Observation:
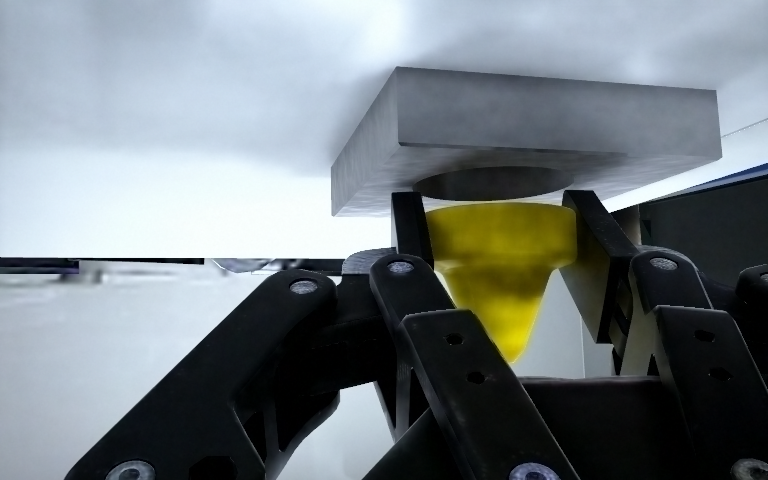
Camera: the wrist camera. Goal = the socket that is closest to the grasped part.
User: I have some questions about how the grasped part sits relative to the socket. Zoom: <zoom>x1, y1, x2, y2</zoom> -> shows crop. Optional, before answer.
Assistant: <zoom>340, 90, 630, 380</zoom>
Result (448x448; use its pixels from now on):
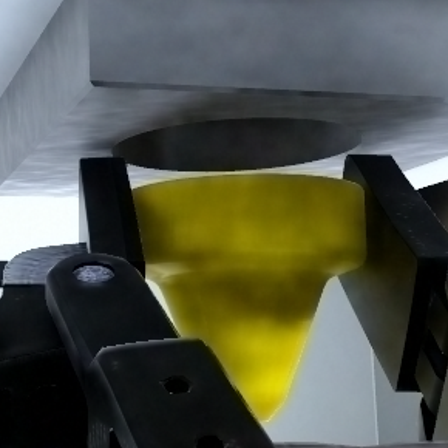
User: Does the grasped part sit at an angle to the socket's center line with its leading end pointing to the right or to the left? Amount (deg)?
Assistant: Right, 1 degree
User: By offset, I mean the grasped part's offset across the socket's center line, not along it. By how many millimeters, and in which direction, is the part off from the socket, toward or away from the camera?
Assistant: 2.0 mm toward the camera
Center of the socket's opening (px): (235, 148)
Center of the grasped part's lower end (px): (238, 195)
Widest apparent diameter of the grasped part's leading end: 246 px
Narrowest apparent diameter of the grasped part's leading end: 41 px
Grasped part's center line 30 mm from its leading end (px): (244, 387)
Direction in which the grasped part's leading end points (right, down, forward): [-0.01, -0.99, 0.13]
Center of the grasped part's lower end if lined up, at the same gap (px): (237, 197)
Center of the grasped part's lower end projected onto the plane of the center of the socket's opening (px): (236, 145)
